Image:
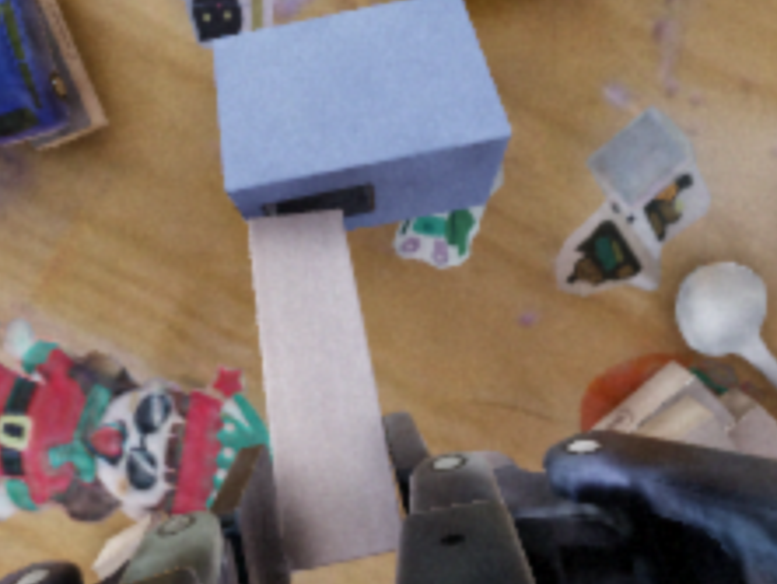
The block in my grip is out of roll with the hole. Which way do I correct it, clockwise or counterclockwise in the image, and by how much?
Counterclockwise, by 12°.
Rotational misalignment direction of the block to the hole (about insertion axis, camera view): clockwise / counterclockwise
clockwise
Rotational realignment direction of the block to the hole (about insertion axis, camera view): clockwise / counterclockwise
counterclockwise
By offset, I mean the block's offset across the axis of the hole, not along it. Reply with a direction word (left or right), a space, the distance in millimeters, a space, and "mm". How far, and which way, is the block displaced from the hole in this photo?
left 7.9 mm
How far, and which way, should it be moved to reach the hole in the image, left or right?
7.9 mm right
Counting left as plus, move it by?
-7.9 mm
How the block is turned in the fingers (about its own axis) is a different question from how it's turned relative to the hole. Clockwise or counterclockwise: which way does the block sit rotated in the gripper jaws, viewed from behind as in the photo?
Clockwise
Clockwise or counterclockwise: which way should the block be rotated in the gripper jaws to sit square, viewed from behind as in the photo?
Counterclockwise
